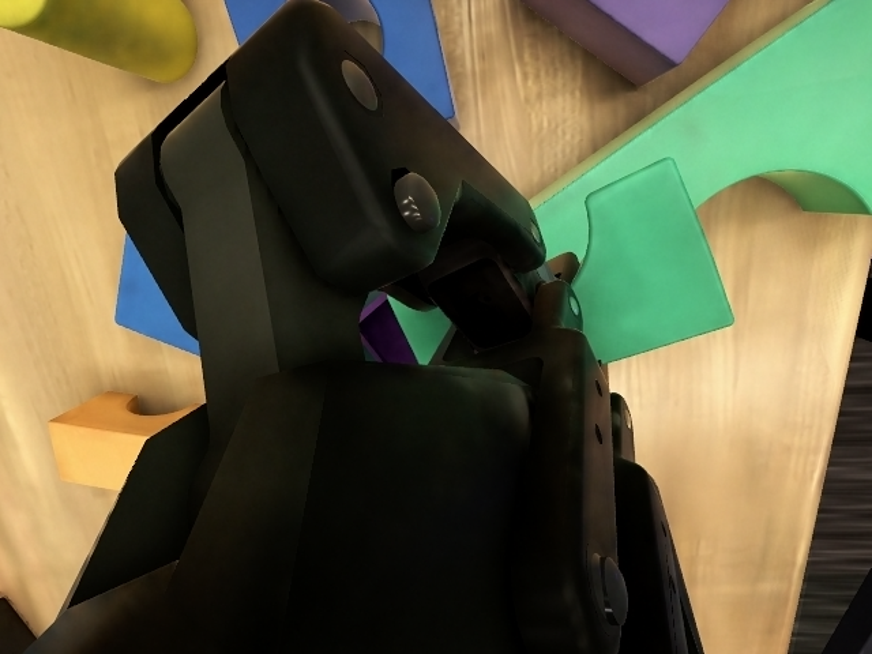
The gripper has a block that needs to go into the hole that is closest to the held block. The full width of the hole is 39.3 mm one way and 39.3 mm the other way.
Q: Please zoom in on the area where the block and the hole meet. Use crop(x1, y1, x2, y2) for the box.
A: crop(240, 10, 780, 550)
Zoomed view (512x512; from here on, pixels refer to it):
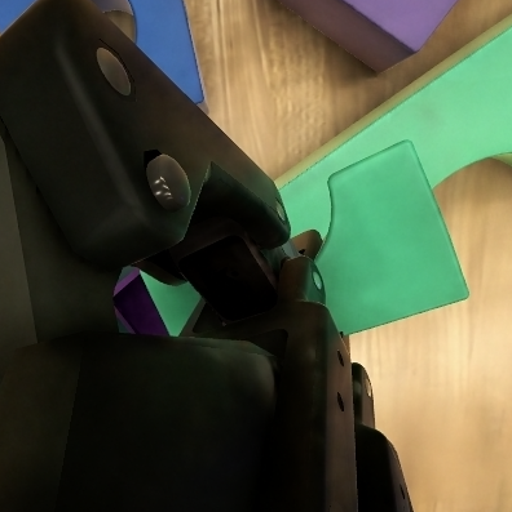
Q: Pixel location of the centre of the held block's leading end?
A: (184, 307)
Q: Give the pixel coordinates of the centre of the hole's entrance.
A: (166, 320)
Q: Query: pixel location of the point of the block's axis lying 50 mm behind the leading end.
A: (330, 251)
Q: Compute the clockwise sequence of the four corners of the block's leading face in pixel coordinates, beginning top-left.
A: (133, 269), (182, 247), (223, 335), (187, 381)
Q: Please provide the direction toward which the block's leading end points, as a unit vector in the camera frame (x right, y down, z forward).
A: [-0.83, 0.33, 0.45]
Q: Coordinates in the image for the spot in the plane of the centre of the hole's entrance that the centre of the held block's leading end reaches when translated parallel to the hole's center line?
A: (156, 325)
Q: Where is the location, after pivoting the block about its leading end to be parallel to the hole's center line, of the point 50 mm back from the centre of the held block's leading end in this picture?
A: (317, 226)
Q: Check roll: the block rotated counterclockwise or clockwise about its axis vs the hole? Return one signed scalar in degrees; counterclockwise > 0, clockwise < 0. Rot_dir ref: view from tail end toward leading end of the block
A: -7.8
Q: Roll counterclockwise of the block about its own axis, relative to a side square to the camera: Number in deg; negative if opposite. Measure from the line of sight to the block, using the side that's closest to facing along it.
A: 8.3
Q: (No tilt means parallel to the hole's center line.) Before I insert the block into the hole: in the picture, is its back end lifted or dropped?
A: Dropped
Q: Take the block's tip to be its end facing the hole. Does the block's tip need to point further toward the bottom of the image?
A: Yes
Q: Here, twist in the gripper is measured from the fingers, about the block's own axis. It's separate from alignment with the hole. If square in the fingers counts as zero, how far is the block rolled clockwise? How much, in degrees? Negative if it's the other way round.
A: 10.4
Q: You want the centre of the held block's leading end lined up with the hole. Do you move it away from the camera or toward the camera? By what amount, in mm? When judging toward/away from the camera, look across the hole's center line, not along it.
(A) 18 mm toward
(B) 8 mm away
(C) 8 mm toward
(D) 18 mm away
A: B
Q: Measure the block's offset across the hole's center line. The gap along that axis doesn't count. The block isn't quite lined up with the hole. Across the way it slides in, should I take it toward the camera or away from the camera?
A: away
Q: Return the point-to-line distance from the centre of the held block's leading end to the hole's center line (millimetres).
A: 8 mm
